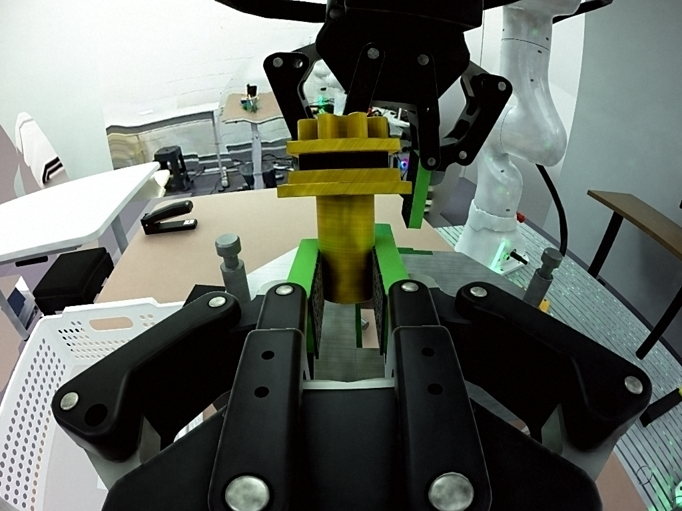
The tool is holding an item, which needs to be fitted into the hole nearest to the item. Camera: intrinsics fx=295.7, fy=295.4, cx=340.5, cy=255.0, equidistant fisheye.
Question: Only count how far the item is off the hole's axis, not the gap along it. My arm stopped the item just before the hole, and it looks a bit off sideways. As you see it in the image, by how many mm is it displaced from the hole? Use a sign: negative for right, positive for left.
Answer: +21.7 mm

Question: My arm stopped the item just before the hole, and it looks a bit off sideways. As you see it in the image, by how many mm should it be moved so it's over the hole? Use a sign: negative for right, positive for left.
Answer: -21.7 mm

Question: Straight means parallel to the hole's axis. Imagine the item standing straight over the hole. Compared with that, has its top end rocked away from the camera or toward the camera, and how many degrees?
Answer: Away from the camera, 18 degrees.

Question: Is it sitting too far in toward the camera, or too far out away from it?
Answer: Too far in toward the camera

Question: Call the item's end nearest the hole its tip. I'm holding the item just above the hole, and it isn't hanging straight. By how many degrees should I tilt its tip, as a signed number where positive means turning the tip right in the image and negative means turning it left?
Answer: -7°

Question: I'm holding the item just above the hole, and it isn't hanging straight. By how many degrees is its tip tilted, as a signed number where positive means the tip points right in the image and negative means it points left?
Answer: 7°

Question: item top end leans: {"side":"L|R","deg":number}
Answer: {"side":"L","deg":7}
